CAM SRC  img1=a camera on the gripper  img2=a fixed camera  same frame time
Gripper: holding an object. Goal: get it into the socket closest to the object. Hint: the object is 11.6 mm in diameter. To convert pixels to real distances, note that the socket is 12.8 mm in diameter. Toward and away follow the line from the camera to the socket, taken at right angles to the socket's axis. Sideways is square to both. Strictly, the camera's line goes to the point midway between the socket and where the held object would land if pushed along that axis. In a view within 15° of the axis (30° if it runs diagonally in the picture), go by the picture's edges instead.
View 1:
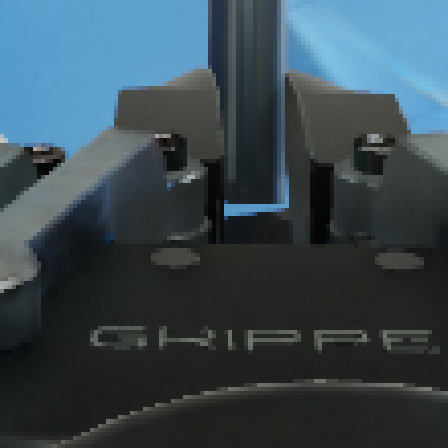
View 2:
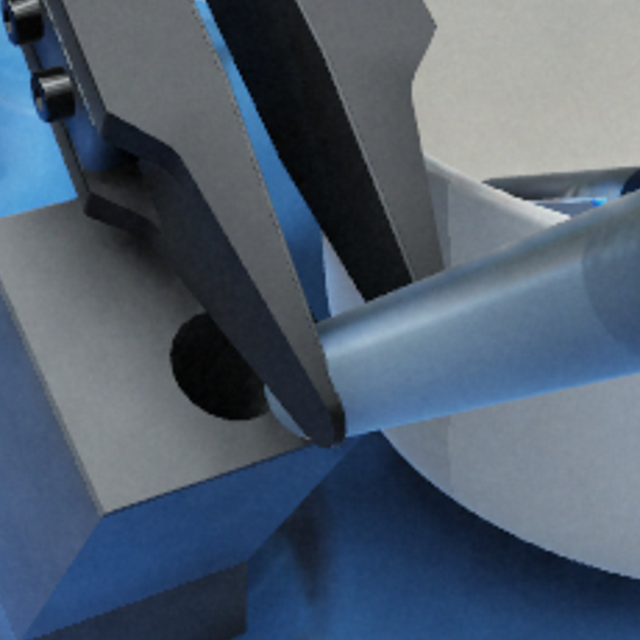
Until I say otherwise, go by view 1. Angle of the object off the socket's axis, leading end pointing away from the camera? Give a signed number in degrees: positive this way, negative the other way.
-18

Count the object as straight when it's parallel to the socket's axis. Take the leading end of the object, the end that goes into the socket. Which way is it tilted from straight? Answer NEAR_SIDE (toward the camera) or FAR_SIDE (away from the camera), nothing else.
NEAR_SIDE

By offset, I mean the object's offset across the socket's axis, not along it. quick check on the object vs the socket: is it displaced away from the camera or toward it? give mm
away from the camera, 5.6 mm

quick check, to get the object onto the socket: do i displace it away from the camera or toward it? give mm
toward the camera, 5.6 mm

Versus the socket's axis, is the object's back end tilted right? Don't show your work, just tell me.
Yes
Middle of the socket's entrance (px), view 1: (297, 235)
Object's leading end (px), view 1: (245, 201)
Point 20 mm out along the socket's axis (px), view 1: (282, 99)
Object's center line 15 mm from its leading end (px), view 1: (246, 97)
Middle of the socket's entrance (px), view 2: (229, 364)
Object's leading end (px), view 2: (318, 384)
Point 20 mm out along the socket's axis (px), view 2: (293, 272)
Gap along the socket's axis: 3.7 mm
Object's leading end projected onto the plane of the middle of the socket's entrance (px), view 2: (306, 398)
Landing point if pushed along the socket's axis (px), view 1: (248, 225)

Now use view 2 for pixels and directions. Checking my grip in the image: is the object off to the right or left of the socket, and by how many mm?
Right, 8.5 mm

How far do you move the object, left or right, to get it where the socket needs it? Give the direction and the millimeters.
8.5 mm left
